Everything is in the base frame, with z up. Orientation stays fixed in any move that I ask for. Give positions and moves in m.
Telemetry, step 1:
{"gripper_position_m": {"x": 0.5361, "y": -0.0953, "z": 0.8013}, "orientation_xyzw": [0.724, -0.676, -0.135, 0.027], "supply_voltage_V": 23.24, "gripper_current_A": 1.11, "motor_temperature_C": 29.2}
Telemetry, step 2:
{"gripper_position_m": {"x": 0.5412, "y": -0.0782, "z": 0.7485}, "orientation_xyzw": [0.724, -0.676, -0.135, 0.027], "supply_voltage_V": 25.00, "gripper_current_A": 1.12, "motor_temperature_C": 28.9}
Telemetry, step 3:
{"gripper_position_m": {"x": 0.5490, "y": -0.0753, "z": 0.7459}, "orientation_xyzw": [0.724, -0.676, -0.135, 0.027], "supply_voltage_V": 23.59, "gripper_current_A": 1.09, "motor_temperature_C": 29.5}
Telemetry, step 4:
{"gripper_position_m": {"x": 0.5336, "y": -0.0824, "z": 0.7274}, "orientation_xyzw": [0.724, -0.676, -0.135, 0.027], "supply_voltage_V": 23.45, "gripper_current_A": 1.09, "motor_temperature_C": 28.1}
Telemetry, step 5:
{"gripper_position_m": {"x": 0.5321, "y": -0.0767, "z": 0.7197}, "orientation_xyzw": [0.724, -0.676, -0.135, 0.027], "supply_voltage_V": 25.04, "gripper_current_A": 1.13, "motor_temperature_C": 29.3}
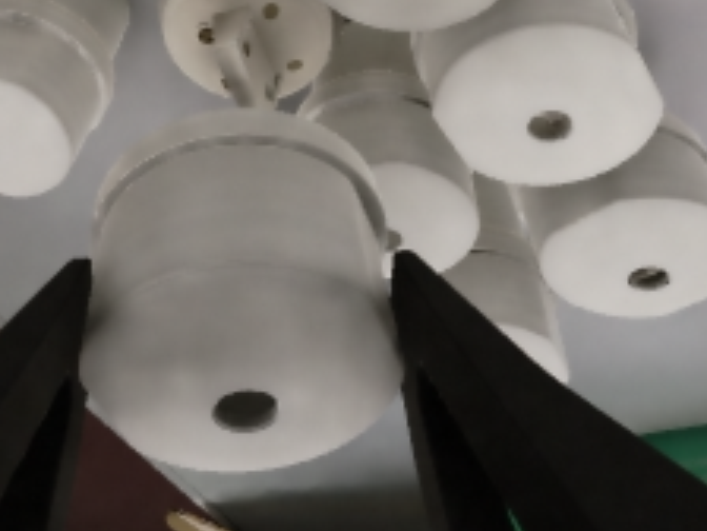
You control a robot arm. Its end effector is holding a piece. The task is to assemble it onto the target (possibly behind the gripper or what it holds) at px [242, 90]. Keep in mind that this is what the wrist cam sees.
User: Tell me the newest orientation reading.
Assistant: [0.724, -0.676, -0.135, 0.027]
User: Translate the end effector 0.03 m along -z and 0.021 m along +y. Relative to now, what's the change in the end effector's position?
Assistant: {"x": 0.0000, "y": 0.0210, "z": -0.0300}
